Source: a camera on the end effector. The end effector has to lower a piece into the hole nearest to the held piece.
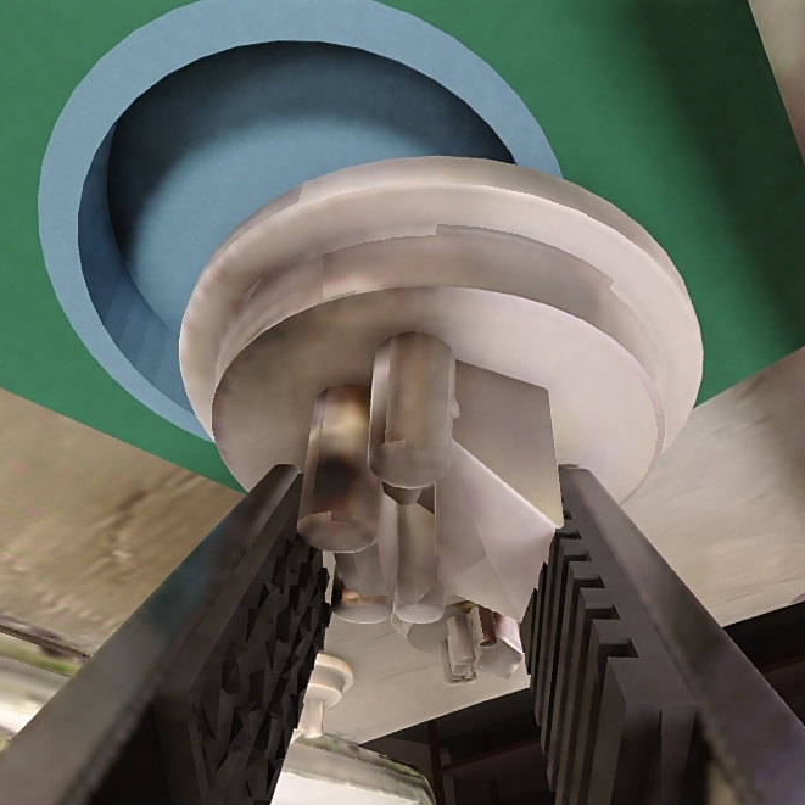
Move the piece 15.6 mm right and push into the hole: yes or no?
No. That move goes the wrong way. Swing the piece's tail end 8 degrees right and 5 degrees to the near side, pivoting on its leading end. Move the piece 15.6 mm left. Then slide it straight in.
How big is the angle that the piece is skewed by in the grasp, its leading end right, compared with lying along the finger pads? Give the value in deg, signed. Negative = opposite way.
1
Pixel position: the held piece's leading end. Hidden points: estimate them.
x=437, y=394
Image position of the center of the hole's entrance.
x=326, y=306
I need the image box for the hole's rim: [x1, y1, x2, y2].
[77, 40, 542, 450]
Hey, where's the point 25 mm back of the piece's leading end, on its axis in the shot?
x=431, y=555
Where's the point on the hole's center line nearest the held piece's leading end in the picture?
x=326, y=405
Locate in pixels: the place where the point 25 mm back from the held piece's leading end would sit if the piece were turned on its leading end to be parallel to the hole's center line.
x=464, y=545
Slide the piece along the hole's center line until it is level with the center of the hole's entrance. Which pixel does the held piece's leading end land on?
x=420, y=297
